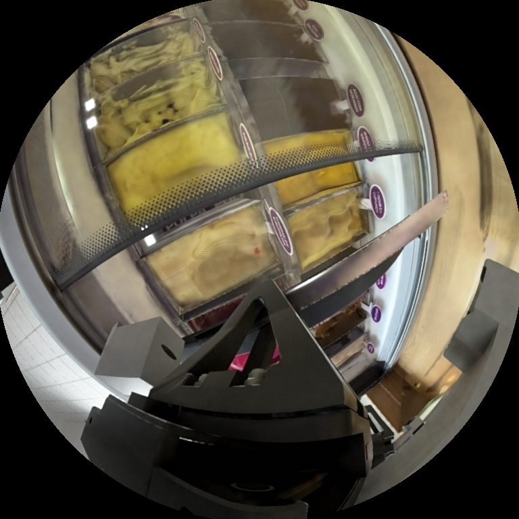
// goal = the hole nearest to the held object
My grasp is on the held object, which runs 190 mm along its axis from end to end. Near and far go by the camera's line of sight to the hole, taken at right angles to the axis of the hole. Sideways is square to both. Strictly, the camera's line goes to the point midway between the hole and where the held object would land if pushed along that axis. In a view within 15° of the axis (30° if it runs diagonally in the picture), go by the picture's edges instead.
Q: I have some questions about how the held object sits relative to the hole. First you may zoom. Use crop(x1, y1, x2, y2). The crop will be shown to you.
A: crop(160, 240, 340, 420)
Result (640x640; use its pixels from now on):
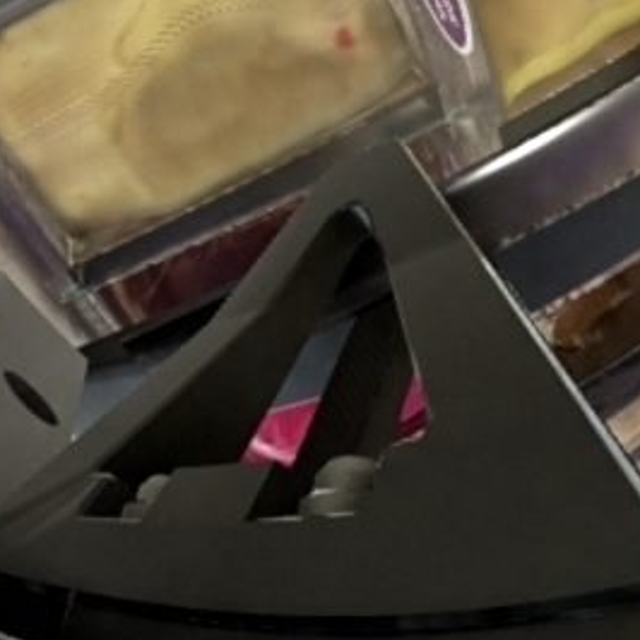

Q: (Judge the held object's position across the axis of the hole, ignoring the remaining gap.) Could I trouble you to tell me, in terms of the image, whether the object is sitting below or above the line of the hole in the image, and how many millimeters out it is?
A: Above, 2.8 mm

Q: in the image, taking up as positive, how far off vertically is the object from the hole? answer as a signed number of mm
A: +2.8 mm

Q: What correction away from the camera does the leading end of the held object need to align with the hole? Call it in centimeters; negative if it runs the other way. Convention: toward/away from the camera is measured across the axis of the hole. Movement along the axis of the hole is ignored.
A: -0.21

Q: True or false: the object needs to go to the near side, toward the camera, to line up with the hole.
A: True

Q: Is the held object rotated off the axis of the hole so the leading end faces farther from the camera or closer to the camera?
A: farther
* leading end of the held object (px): [151, 364]
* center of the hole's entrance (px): [32, 399]
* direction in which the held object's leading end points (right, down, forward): [-0.84, 0.49, 0.21]
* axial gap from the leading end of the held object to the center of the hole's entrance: 2.91 cm
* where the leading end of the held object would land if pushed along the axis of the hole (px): [35, 385]
